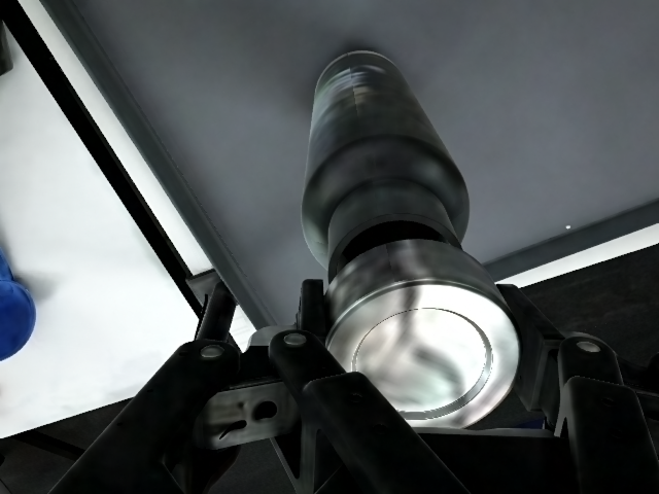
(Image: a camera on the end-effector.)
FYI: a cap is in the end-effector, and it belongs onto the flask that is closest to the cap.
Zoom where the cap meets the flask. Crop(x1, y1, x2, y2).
crop(260, 180, 510, 430)
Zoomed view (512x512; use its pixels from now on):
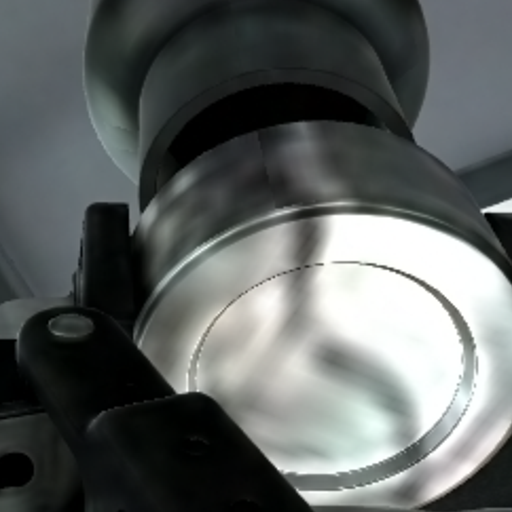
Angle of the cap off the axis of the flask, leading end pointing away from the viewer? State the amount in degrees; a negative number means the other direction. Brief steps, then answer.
If it were straight, the cap would be seen about 38° from end-on
It's seen about 35° from end-on
Its back end leans 38 - 35 = 3° toward the viewer, so its leading end points away from the viewer
=> 3
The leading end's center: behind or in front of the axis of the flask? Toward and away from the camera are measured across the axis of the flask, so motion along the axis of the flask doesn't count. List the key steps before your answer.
Leading end at (304, 283), flask at (280, 194)
Gap along the axis ≈ 22.1 mm
Pushed straight on, it lands at (287, 205)
Its miss has a component of 12.1 px away from the viewer
Scale that way ≈ 4.92 px/mm
Offset = 12.1 / 4.92 = 2.5 mm
=> behind
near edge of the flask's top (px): (252, 69)
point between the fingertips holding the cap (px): (295, 254)
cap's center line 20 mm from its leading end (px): (327, 367)
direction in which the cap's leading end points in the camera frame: [-0.02, -0.44, 0.90]
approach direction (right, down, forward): [0.00, -0.49, 0.87]
